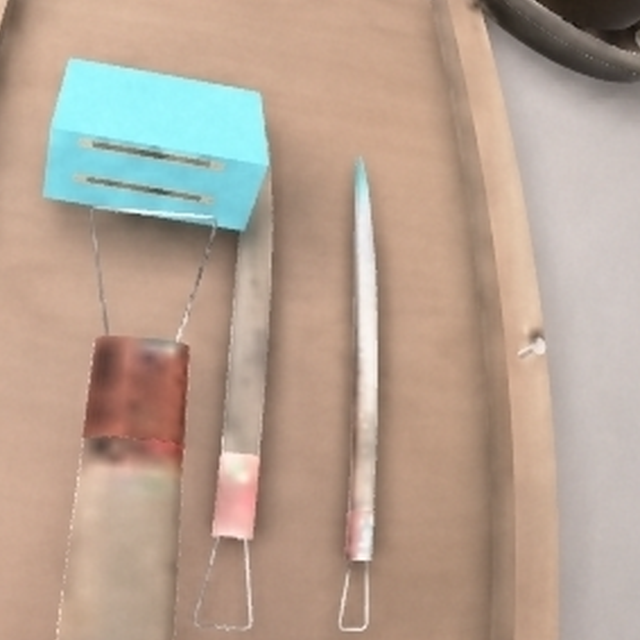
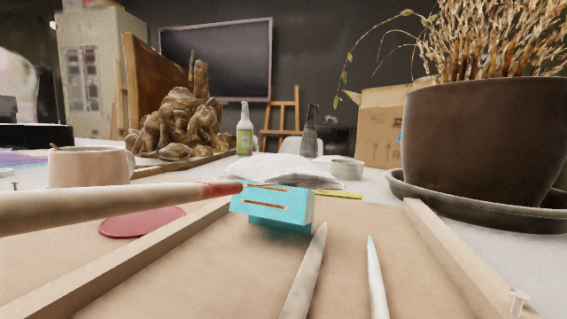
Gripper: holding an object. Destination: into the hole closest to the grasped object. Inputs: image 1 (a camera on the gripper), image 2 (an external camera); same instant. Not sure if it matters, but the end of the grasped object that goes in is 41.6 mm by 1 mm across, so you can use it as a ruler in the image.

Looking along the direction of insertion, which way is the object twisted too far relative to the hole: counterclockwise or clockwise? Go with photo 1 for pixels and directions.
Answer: counterclockwise

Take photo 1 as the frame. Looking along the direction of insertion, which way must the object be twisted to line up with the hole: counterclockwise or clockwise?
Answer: clockwise

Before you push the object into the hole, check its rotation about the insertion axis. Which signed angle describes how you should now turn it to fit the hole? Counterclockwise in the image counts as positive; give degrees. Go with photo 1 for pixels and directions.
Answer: -7°

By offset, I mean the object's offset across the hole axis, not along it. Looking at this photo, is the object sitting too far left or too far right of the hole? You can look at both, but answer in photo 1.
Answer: It's sitting too far right.

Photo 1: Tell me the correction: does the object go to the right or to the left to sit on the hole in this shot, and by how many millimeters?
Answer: To the left, 2.3 millimeters

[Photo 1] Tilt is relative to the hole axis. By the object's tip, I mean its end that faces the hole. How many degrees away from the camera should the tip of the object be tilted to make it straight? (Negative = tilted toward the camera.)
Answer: 9°

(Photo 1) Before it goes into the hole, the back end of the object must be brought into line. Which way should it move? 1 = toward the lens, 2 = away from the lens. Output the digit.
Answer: 1

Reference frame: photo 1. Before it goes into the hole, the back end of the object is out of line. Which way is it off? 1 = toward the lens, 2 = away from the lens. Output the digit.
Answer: 2
